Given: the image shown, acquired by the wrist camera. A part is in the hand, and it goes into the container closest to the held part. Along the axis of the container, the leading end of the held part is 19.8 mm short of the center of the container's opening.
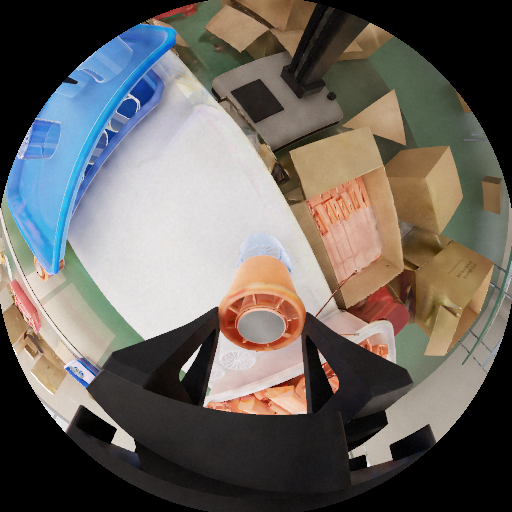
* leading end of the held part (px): (262,280)
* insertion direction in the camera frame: [-0.05, -0.35, 0.93]
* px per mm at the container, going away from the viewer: 0.9
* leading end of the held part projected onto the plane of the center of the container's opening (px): (260,271)

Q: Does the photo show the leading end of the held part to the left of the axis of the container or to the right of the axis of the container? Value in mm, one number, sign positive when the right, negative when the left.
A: -4

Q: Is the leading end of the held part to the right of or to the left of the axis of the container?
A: left

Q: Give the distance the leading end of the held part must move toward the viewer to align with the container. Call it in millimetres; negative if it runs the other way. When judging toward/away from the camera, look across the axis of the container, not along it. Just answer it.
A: -1

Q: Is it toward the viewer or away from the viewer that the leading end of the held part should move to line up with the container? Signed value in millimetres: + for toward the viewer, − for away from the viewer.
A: -1

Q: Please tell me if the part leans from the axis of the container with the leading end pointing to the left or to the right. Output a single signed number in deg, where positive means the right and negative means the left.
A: 6

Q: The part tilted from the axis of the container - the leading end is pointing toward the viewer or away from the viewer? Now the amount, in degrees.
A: 0°
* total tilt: 6°
